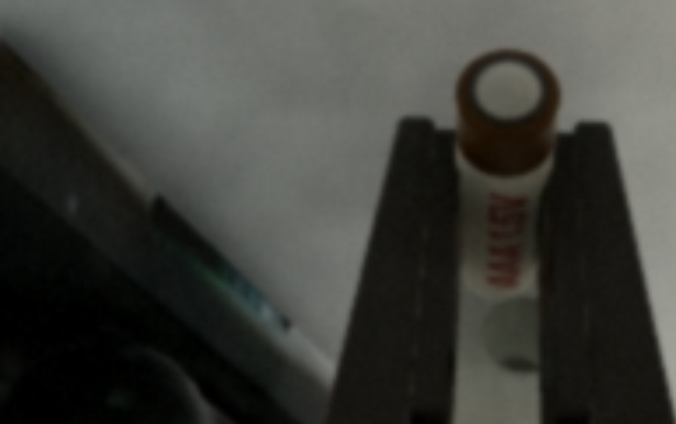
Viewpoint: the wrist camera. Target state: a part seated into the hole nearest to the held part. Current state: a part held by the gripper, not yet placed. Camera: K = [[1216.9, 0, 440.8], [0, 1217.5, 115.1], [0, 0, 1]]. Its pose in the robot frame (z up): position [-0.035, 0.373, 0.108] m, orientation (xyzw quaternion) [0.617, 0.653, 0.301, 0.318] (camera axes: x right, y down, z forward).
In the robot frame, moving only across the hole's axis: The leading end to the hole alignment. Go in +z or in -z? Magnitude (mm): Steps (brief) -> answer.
Move right ≈ 4.1 mm, along [-0.03, 1.00, 0.08]
Move away from the camera ≈ -3.4 mm, along [0.00, 0.08, -1.00]
z: 4.1 × 0.08 + -3.4 × -1.0 = 3.7 mm
So: +z, 3.7 mm
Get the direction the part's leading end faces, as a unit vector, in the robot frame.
[0.99, 0.05, -0.15]
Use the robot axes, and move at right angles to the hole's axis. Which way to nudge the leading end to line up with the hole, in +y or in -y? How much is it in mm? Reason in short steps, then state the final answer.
Move right ≈ 4.1 mm, along [-0.03, 1.00, 0.08]
Move away from the camera ≈ -3.4 mm, along [0.00, 0.08, -1.00]
y: 4.1 × 1.0 + -3.4 × 0.08 = 3.8 mm
So: +y, 3.8 mm
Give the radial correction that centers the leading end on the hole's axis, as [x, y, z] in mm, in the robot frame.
[-0.1, 3.8, 3.8]
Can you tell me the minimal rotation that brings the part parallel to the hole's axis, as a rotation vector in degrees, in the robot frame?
[0, -9, -1]
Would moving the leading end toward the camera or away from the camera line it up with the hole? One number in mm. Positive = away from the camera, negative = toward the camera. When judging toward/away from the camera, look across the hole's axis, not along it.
-3.4
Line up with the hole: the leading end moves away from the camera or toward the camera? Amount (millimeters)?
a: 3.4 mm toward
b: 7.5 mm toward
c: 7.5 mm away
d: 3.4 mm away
a
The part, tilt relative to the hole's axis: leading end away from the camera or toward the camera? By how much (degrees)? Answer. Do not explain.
Away, 9°
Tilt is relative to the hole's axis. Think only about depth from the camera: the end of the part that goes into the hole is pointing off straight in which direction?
Away from the camera
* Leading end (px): (498, 262)
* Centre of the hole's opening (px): (523, 333)
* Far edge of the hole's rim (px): (526, 296)
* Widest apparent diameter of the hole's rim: 85 px
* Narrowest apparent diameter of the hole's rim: 76 px
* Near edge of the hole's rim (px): (519, 372)
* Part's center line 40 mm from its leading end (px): (507, 105)
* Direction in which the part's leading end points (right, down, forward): [0.02, 0.49, 0.87]
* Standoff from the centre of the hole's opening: 11.6 mm
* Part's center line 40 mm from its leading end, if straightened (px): (515, 56)
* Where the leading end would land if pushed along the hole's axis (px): (494, 307)
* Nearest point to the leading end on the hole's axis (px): (528, 289)
